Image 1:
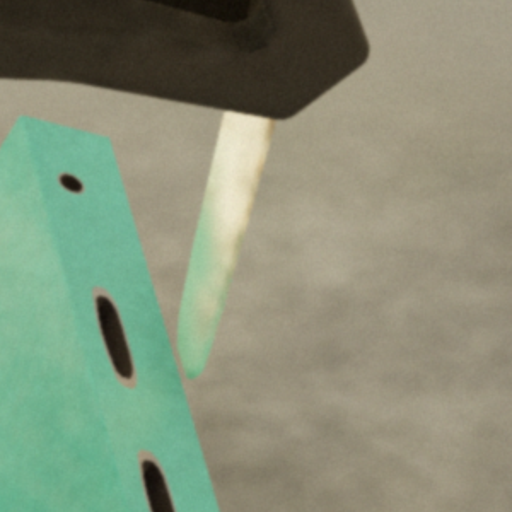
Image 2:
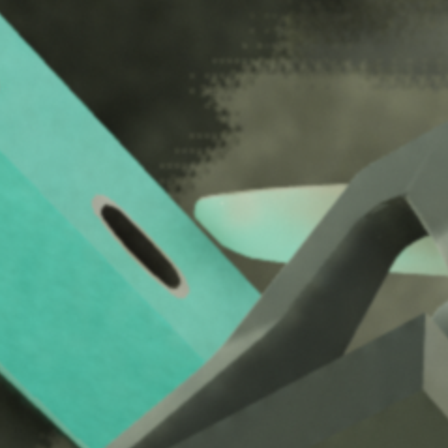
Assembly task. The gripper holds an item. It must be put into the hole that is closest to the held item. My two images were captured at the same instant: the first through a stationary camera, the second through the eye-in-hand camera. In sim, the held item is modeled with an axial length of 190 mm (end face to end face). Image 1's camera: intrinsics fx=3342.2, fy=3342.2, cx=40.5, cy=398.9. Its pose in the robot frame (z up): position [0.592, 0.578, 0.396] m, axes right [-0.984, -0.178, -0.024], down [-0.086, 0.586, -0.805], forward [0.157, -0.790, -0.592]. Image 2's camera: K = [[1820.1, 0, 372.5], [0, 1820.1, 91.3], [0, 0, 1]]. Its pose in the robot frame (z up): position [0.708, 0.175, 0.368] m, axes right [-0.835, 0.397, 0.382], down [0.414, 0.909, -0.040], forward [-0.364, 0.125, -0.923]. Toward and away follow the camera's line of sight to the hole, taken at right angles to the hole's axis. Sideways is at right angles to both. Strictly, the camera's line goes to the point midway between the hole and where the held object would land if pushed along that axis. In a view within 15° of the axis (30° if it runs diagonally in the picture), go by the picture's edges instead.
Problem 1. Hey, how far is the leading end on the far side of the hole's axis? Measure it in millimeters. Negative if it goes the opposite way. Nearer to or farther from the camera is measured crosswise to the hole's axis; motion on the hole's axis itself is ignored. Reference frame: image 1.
-0.4

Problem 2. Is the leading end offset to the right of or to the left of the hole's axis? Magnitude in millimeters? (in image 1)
Right, 10.1 mm

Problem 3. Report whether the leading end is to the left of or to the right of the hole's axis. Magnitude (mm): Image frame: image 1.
Right, 10.1 mm

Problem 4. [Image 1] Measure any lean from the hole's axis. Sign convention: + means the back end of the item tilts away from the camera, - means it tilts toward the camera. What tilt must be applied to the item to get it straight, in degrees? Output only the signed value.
+7

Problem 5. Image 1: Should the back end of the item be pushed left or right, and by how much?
Right, 15°
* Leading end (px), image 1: (184, 365)
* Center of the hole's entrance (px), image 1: (113, 336)
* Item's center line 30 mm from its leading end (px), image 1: (231, 194)
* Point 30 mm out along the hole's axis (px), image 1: (218, 180)
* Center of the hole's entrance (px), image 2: (141, 247)
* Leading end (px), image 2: (209, 229)
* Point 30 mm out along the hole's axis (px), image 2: (301, 204)
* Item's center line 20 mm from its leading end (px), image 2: (289, 227)
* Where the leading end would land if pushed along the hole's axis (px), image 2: (195, 233)
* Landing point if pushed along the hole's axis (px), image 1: (174, 379)

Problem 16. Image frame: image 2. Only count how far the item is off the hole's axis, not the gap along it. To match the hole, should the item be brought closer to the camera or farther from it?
Closer

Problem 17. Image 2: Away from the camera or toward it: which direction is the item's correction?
Toward the camera.
